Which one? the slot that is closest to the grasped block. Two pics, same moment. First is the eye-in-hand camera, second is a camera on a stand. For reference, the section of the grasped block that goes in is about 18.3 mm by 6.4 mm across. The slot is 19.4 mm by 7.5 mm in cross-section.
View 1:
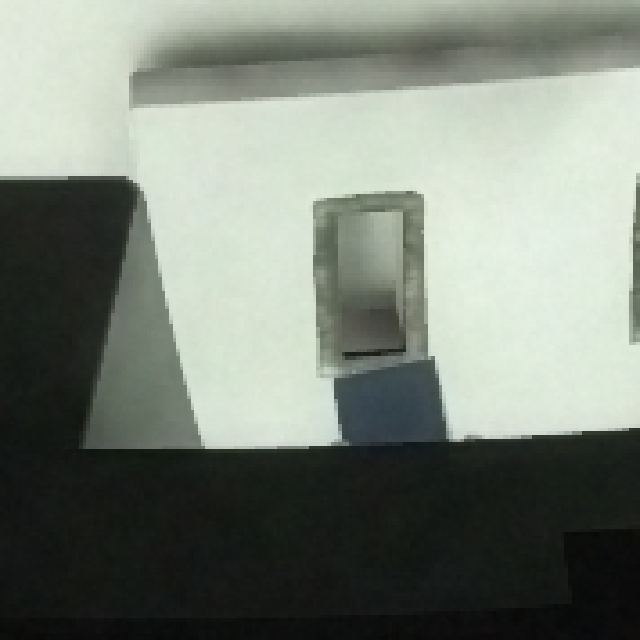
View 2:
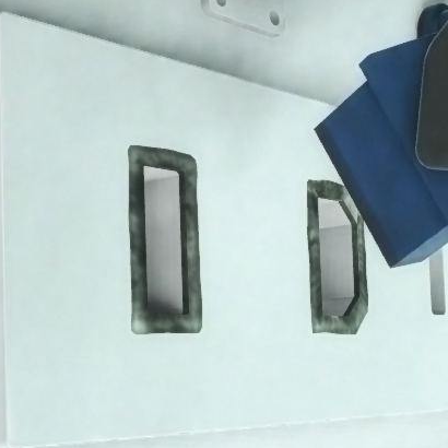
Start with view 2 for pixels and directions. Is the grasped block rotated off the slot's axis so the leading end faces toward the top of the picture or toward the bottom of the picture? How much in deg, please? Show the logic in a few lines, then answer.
Leading end at x=368, y=195
10 mm back along its center line: x=429, y=145
If it were straight, that would be at x=444, y=183
The difference has a component of 39.8 px toward the top of the picture
At about 9.37 px/mm, that's 39.8 / 9.37 = 4.2 mm
Its tail end leans asin(4.2 / 10) = 25° that way, so its leading end points toward the bottom of the picture
Answer: down, 25 deg
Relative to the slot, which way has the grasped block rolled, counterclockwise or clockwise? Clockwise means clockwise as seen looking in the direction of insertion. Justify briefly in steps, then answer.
Across its leading end, its midline runs from x=330, y=127 to x=406, y=265
Matched to the slot, that would run from x=339, y=128 to x=398, y=265
So it's rolled about 10° counterclockwise
Answer: counterclockwise
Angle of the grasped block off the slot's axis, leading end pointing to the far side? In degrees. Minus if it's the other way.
2
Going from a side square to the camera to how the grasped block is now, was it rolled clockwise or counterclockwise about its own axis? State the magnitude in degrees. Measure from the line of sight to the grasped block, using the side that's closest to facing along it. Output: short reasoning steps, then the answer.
Across its leading end, its midline runs from x=330, y=127 to x=406, y=265
Square to the camera, that would run from x=316, y=132 to x=419, y=258
So it's rolled about 19° clockwise
Answer: clockwise, 19 deg
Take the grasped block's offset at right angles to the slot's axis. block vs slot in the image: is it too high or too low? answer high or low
high
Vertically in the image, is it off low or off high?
High
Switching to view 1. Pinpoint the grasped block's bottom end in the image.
x=408, y=450
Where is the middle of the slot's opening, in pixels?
x=372, y=286
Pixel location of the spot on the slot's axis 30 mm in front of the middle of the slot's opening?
x=409, y=446
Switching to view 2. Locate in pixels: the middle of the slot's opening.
x=166, y=240
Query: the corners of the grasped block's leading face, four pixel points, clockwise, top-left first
x=313, y=128, x=348, y=127, x=422, y=261, x=390, y=268
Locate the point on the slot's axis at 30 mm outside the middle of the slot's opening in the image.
x=352, y=212
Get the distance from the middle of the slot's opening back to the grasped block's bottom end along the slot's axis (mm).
32.6 mm
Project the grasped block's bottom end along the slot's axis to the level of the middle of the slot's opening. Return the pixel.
x=163, y=228
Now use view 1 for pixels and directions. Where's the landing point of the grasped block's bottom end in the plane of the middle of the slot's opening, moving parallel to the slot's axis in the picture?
x=367, y=274
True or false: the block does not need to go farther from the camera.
False
